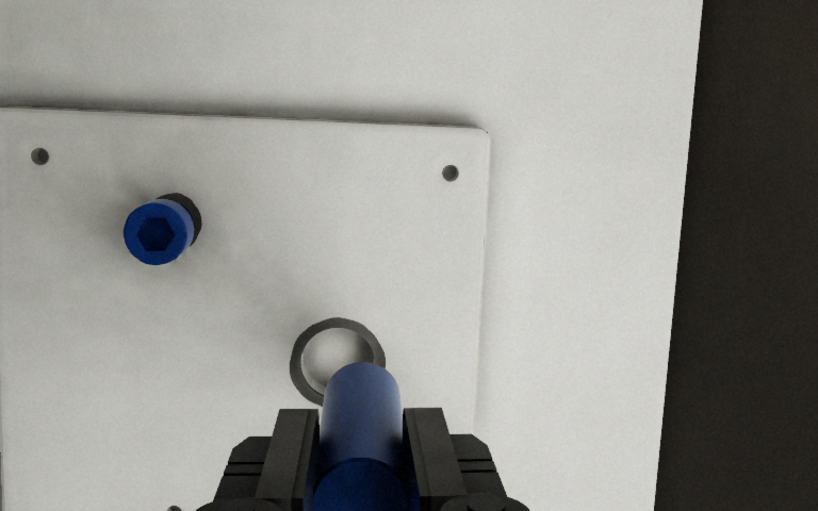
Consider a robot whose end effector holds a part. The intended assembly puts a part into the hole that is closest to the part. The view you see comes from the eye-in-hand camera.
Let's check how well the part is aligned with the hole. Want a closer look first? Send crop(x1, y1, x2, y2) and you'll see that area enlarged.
crop(220, 201, 530, 511)
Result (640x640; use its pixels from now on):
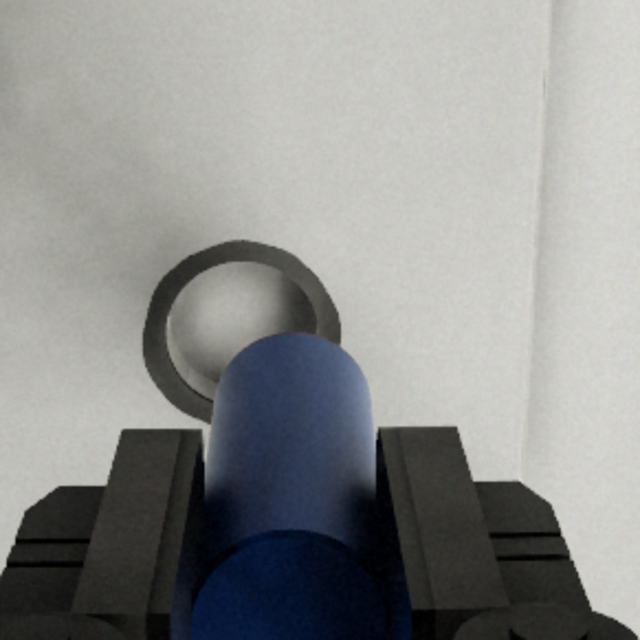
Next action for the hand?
Shift the part 6 mm left and 2 mm to the near side. Then push it straight in.
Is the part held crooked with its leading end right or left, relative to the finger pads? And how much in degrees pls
Right, 0.7 degrees
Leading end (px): x=293, y=405
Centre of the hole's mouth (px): x=242, y=335
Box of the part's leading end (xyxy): [214, 330, 371, 479]
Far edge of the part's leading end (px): x=289, y=479
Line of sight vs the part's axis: 20.6 degrees
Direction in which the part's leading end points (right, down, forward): [-0.04, -0.20, 0.98]
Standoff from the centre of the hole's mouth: 16 mm
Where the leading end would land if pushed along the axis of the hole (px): x=292, y=358
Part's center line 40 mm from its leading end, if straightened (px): x=293, y=564
